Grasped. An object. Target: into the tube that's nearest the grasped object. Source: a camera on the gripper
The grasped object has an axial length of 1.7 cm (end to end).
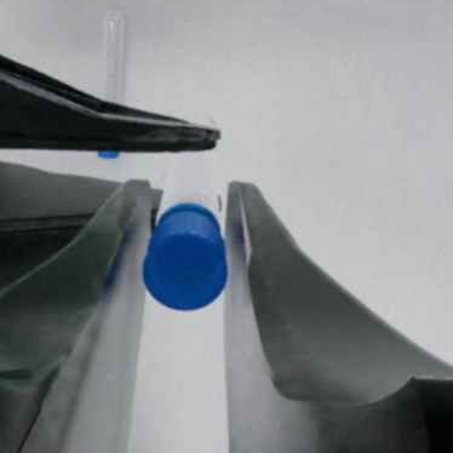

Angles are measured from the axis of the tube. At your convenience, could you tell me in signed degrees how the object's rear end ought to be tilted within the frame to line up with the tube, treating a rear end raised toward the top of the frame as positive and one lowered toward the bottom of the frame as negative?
+8°
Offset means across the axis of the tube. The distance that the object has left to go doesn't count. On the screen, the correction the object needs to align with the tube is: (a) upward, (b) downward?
(b) downward
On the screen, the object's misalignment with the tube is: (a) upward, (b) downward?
(a) upward
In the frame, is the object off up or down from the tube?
up
